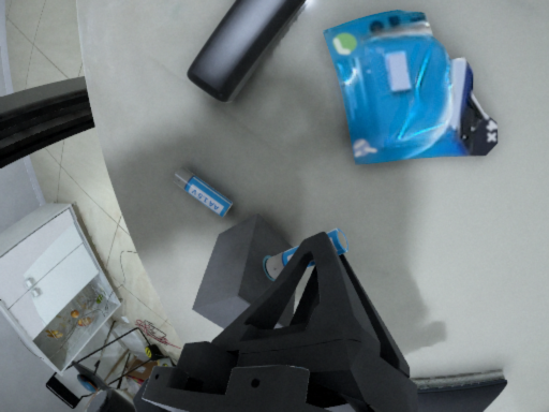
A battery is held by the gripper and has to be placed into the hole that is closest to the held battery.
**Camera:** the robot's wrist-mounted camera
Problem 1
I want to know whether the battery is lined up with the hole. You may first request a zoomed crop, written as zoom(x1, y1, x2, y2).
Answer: zoom(200, 210, 310, 320)
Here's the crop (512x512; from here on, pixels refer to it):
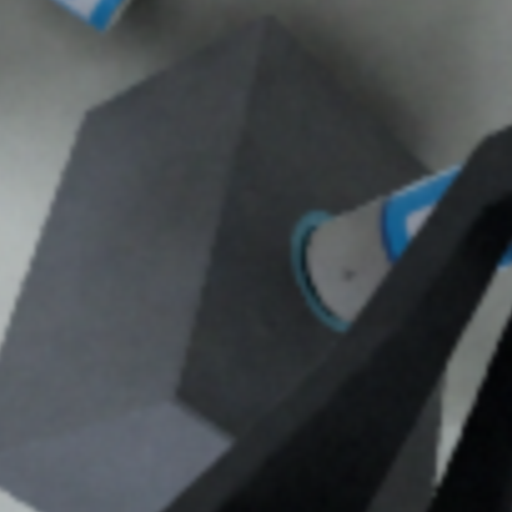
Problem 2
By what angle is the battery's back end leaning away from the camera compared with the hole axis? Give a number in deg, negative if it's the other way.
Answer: -1
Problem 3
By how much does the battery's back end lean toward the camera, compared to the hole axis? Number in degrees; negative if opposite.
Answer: 1
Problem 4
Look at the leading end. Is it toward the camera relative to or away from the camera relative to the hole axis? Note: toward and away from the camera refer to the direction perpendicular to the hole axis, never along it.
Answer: Toward
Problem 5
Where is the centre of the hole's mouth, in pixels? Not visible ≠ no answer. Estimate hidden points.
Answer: (334, 271)
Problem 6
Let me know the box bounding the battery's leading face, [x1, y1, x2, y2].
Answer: [299, 227, 367, 325]
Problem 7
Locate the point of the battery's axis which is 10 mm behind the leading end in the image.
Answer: (392, 252)
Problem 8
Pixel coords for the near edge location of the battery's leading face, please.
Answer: (304, 287)
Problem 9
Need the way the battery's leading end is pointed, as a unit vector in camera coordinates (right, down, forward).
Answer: [-0.76, 0.42, 0.49]
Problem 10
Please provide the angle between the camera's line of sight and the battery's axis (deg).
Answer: 54°
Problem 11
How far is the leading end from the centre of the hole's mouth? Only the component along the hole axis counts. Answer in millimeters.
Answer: 6.1 mm
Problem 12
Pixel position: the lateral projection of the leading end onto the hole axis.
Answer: (368, 258)
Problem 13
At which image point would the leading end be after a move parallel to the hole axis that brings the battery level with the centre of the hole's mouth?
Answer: (299, 289)
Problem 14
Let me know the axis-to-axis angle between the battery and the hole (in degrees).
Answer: 1°
